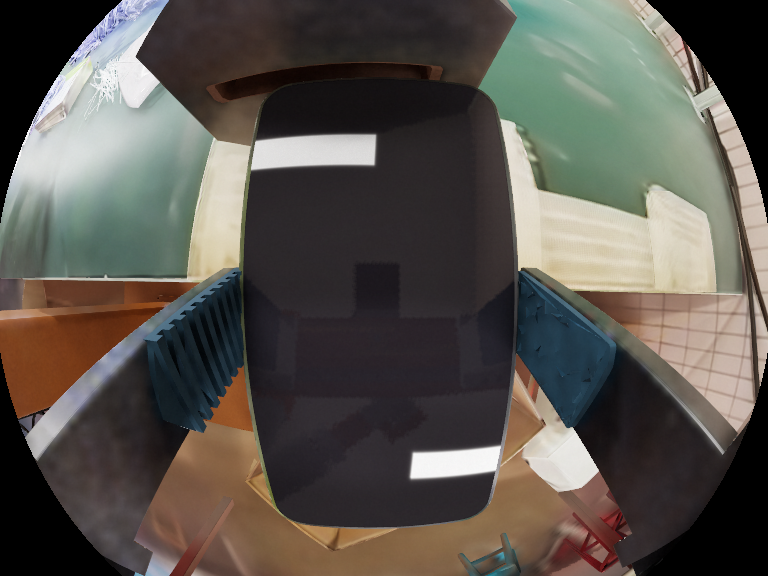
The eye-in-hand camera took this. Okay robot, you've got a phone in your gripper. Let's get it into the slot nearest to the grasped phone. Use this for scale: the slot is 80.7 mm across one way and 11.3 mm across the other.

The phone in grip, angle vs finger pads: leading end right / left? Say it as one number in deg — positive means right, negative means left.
0
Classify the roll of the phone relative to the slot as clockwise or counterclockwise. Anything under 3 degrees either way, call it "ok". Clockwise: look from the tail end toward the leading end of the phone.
ok
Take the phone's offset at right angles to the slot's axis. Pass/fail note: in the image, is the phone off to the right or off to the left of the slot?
Off to the right
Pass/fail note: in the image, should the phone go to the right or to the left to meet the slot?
To the left
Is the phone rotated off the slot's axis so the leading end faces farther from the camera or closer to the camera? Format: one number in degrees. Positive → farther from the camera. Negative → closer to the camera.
-1
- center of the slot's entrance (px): (317, 75)
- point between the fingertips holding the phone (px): (380, 305)
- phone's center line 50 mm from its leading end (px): (379, 218)
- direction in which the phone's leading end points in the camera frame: [-0.01, -1.00, 0.00]
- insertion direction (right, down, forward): [-0.01, -1.00, 0.01]
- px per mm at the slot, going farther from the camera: 1.8
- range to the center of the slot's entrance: 10.8 cm
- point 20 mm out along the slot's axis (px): (311, 116)
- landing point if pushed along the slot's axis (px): (378, 72)
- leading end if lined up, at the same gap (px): (315, 88)
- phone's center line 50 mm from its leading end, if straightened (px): (379, 217)
